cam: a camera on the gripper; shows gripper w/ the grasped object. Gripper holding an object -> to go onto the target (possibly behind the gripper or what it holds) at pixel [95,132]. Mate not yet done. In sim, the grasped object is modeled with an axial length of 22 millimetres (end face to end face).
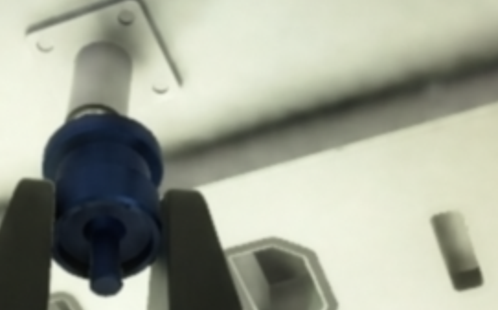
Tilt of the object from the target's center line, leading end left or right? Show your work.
Leading end at (102, 158)
20 mm back along its center line: (105, 275)
If it were straight, that would be at (88, 274)
The difference has a component of 16.7 px right
At about 9.29 px/mm, that's 16.7 / 9.29 = 1.8 mm
Its back end leans asin(1.8 / 20) = 5° that way, so its leading end points left
Answer: Left
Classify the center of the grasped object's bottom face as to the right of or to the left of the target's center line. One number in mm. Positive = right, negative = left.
1.3
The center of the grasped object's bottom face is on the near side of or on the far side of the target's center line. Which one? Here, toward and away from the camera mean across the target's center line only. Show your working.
Leading end at (102, 158), target at (95, 132)
Gap along the axis ≈ 12.7 mm
Pushed straight on, it lands at (109, 96)
Its miss has a component of 37.2 px to the near side
Scale that way ≈ 6.15 px/mm
Offset = 37.2 / 6.15 = 6.0 mm
Answer: Near side
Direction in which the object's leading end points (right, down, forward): [-0.02, -0.66, 0.75]
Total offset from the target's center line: 6.2 mm
